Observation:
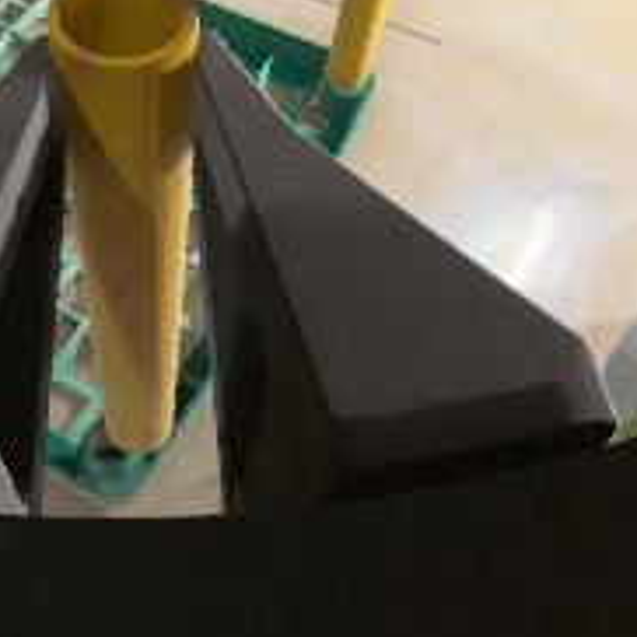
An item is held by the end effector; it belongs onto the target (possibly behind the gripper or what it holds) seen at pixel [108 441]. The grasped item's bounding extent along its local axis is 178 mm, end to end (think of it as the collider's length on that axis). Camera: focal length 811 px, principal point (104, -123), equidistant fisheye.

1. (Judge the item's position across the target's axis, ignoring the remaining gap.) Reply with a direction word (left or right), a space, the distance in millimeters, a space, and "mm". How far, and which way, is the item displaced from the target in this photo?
right 9.3 mm

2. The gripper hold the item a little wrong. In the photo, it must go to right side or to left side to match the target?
Left side

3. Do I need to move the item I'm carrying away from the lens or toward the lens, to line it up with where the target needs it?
I need to move it toward the lens.

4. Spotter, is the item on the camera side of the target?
No

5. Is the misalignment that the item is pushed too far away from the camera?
Yes
